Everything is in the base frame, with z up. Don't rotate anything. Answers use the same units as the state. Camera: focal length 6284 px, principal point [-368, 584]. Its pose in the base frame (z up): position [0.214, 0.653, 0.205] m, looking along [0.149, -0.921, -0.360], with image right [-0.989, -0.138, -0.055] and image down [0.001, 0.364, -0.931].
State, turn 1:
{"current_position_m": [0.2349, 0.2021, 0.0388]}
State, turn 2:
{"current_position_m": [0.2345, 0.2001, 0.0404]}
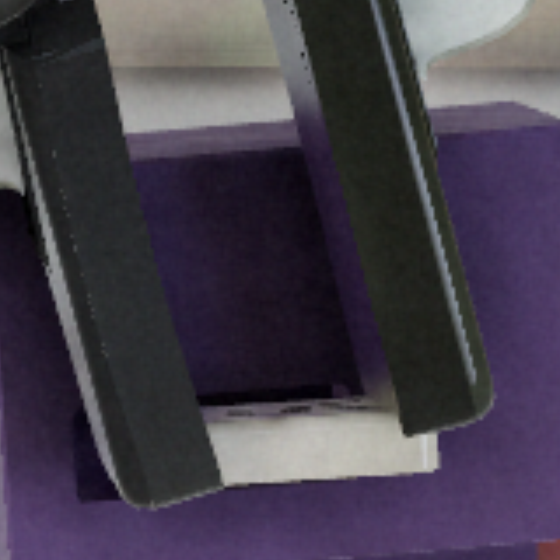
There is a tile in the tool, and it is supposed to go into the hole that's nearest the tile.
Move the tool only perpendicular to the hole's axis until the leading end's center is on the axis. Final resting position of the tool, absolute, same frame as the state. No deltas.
[0.2397, 0.2013, 0.0396]
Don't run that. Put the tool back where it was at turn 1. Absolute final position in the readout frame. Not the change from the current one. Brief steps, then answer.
Now at [0.2345, 0.2001, 0.0404]
Move by [0.0004, 0.0020, -0.0016]
x: 0.2345 + 0.0004 = 0.2349
y: 0.2001 + 0.0020 = 0.2021
z: 0.0404 - 0.0016 = 0.0388
Answer: [0.2349, 0.2021, 0.0388]
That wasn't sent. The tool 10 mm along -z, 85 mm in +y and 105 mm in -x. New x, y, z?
[0.1295, 0.2851, 0.0304]
